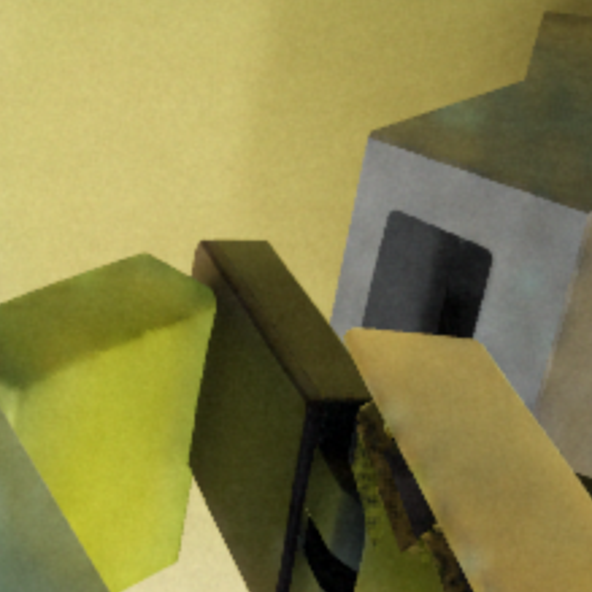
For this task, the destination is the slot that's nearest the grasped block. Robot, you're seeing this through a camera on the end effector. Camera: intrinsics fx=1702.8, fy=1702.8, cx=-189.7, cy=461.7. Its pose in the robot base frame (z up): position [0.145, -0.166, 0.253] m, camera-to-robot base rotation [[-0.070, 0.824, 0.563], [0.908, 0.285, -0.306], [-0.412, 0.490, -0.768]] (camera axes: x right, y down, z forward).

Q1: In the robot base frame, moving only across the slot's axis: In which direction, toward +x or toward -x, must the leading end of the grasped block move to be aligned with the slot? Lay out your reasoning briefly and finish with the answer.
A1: Move toward the bottom of the picture ≈ 6.5 mm, along [0.68, 0.65, 0.33]
Move further from the camera ≈ 4.8 mm, along [0.73, -0.60, -0.31]
x: 6.5 × 0.68 + 4.8 × 0.73 = 7.9 mm
=> +x
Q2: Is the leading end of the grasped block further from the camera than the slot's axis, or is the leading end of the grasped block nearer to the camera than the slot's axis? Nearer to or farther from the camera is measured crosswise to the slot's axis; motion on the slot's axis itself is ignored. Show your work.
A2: Leading end at (164, 408), slot at (408, 364)
Gap along the axis ≈ 43.3 mm
Pushed straight in, it lands at (415, 299)
Its miss has a component of 34.7 px nearer to the camera
Scale that way ≈ 7.22 px/mm
Offset = 34.7 / 7.22 = 4.8 mm
=> Nearer
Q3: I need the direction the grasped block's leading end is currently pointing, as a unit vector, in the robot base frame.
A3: [-0.04, 0.45, -0.89]
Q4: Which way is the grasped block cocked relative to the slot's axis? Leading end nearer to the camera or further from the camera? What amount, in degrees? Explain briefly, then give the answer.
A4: If it were straight, the grasped block would be seen about 46° from end-on
It's seen about 47° from end-on
Its rear end leans 47 - 46 = 1° further from the camera, so its leading end points nearer to the camera
=> Nearer, 1 deg
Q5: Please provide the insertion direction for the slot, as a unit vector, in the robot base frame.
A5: [0.00, 0.46, -0.89]
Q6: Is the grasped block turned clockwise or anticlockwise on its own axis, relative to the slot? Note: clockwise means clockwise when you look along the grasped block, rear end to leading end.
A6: Clockwise
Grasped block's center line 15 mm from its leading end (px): (60, 457)
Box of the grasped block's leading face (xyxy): [103, 244, 235, 561]
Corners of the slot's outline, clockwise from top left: (387, 206), (495, 247), (427, 514), (331, 465)
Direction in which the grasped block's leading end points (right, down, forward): [0.78, -0.34, 0.52]
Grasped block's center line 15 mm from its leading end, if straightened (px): (61, 452)
